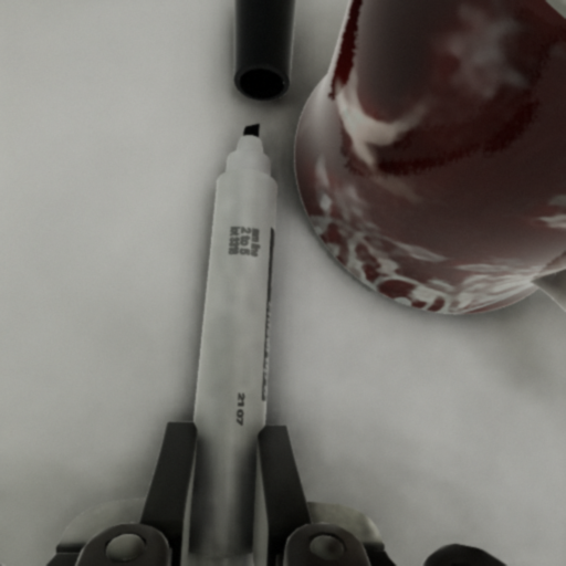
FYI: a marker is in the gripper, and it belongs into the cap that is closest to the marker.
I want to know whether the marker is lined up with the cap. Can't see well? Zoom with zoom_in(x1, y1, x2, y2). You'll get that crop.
zoom_in(110, 40, 320, 250)
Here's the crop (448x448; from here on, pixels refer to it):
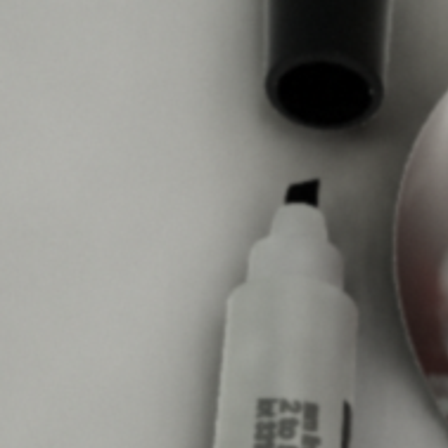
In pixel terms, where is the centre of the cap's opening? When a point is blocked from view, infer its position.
[324, 93]
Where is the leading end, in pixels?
[306, 182]
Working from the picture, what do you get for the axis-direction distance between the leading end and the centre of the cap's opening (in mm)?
14 mm
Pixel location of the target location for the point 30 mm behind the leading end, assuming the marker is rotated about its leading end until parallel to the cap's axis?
[294, 389]
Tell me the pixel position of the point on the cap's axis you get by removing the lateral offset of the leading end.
[319, 182]
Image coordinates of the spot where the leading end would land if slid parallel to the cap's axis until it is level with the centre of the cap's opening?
[311, 93]
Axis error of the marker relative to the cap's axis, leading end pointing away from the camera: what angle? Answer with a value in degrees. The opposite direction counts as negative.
3
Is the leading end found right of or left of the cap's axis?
Left
